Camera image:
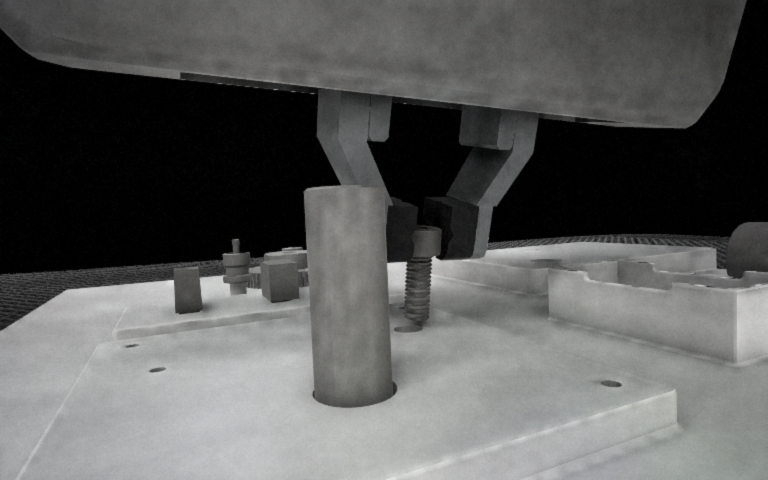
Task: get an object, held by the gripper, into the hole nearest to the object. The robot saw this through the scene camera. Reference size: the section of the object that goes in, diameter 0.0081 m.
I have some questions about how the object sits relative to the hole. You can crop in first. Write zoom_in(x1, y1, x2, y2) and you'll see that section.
zoom_in(350, 240, 480, 370)
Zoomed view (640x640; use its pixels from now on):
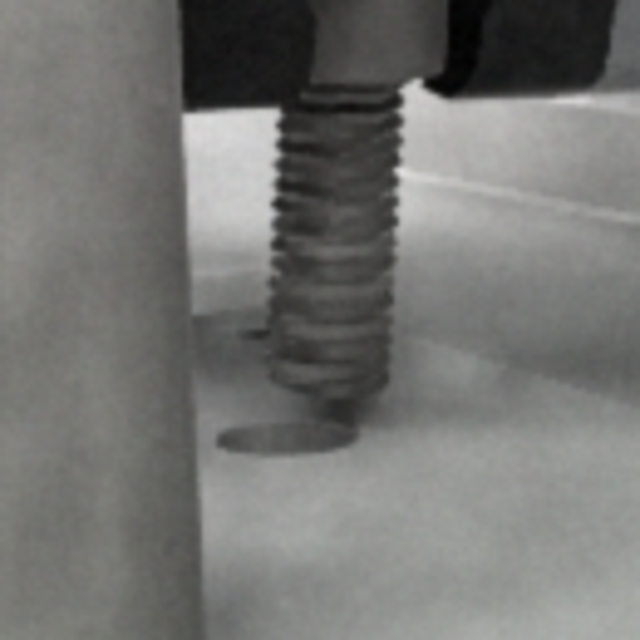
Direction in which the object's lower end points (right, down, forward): [-0.04, 0.99, 0.15]

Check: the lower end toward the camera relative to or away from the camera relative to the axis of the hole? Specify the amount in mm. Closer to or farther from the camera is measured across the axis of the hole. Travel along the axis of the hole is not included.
3.3 mm away

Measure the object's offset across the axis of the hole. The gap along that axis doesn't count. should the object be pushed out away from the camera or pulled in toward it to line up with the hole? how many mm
pulled in toward the camera, 3.3 mm
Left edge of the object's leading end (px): (262, 373)
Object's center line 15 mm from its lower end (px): (338, 149)

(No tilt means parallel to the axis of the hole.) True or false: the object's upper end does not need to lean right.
true

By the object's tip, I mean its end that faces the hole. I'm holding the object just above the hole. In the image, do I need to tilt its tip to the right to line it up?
Yes

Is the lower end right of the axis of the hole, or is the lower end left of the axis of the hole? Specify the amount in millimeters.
2.7 mm right

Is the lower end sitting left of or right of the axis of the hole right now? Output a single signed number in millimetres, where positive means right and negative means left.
2.7
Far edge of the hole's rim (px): (285, 418)
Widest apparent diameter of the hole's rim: 141 px
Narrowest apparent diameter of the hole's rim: 35 px
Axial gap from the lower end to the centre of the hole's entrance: 2.9 mm
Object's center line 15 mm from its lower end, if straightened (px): (316, 145)
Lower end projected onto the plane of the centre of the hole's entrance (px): (328, 421)
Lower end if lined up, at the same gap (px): (284, 390)
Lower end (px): (326, 377)
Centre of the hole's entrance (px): (285, 435)
